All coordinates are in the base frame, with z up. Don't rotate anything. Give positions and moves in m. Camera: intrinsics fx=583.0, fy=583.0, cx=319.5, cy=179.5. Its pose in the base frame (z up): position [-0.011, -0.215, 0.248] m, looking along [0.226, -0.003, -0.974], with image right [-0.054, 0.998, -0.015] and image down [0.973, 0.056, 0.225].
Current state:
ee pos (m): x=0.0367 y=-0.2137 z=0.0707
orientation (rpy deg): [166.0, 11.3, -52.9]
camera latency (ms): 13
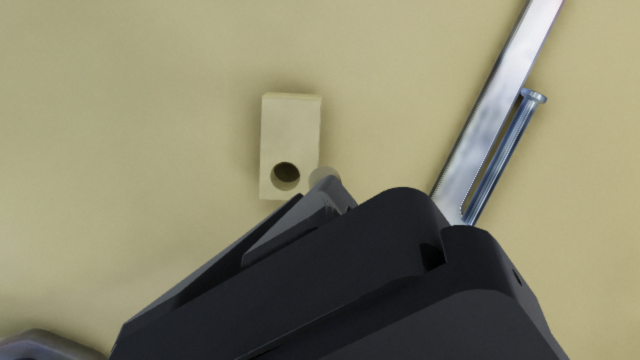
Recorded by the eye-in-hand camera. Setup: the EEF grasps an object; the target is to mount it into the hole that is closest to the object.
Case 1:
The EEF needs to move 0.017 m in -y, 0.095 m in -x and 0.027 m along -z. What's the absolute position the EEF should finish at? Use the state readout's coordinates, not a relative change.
x=-0.0583 y=-0.2307 z=0.0437
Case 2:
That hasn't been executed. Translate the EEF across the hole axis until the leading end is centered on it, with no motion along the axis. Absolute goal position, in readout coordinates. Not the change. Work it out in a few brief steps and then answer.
Now at x=0.0367 y=-0.2137 z=0.0707
Move by x=0.0060 y=-0.0154 z=0.0000
x: 0.0367 + 0.0060 = 0.0427
y: -0.2137 - 0.0154 = -0.2291
z: 0.0707 + 0.0000 = 0.0707
So: x=0.0427 y=-0.2291 z=0.0707
